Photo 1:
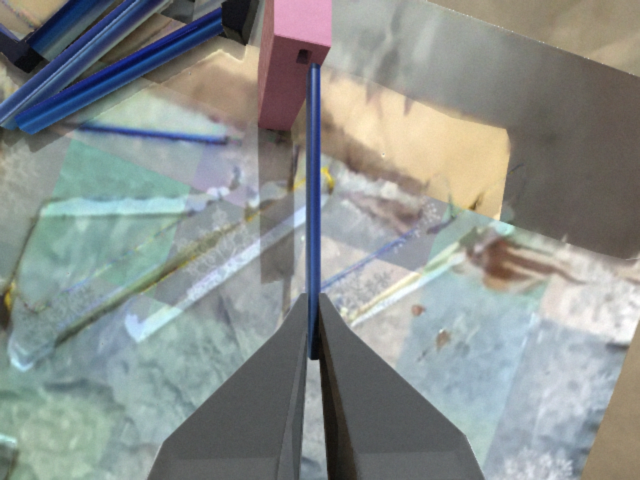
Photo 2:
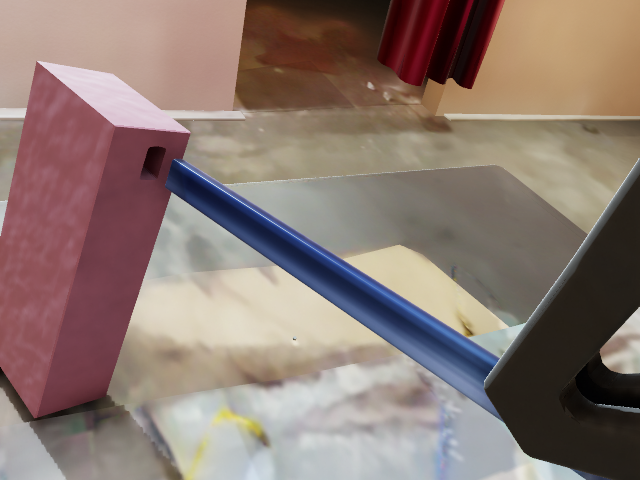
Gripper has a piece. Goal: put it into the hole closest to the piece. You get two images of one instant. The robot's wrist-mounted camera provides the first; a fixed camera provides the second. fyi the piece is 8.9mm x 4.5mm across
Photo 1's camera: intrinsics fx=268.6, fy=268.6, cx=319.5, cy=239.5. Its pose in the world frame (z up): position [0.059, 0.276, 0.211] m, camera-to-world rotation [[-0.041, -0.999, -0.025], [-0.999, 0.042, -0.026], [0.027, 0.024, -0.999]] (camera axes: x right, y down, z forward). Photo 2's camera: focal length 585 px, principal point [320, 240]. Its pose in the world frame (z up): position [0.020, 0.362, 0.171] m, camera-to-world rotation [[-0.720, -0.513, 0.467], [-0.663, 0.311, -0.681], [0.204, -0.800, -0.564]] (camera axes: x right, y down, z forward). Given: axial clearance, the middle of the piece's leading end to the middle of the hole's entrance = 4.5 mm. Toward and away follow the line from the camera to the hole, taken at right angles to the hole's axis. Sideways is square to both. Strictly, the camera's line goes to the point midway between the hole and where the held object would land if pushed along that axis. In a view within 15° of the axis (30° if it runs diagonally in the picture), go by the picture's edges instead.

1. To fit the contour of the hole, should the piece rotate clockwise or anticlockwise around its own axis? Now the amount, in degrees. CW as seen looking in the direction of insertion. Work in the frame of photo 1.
3° anticlockwise
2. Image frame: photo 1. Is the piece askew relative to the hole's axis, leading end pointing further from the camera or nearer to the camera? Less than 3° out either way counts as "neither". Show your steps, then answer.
If it were straight, the piece would be seen about 59° from end-on
It's seen about 53° from end-on
Its rear end leans 59 - 53 = 6° nearer to the camera, so its leading end points further from the camera
=> Further
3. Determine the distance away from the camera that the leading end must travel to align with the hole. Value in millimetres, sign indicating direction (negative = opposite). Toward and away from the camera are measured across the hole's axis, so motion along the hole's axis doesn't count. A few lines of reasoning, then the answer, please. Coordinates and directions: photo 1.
Photo 1: leading end at [313, 69], hole at [304, 57]
Photo 2: leading end at [174, 173], hole at [153, 163]
Let g be the gap along the axis, d the offset away from photo 1's camera, and s the offset to the right in photo 1
s ≈ 4.2 mm
In photo 1 it looks 4.6 mm out along the axis: 0.84 g + 0.54 d - 0.01 s = 4.6
In photo 2 it looks -1.8 mm across the axis (down is positive): 0.71 d - 0.71 s = -1.8
Solving: g = 4.5 mm, d = 1.7 mm
=> -1.7
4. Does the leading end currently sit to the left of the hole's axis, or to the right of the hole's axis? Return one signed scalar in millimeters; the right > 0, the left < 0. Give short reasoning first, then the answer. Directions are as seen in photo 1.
Leading end at [313, 69], hole at [304, 57]
Gap along the axis ≈ 4.5 mm
Pushed straight in, it lands at [313, 59]
Its miss has a component of 9.3 px to the right
Scale that way ≈ 2.2 px/mm
Offset = 9.3 / 2.2 = 4.2 mm
=> 4.2
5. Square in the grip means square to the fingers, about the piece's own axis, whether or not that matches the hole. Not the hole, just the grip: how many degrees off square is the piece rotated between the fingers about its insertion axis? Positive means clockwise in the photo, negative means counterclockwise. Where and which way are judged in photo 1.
18°
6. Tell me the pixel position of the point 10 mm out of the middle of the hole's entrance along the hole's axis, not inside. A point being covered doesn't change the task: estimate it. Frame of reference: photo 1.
[303, 79]
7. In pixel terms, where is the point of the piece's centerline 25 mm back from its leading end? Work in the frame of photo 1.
[313, 122]
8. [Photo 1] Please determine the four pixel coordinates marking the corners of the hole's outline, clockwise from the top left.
[300, 48], [313, 51], [307, 65], [295, 62]
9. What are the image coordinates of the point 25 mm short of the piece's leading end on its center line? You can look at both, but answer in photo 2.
[231, 210]
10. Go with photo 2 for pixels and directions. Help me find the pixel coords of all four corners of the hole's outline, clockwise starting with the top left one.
[149, 145], [167, 147], [156, 180], [138, 179]
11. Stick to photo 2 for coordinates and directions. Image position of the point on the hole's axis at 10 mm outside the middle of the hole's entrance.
[173, 180]
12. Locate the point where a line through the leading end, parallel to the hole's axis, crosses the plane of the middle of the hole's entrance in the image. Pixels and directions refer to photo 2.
[165, 165]
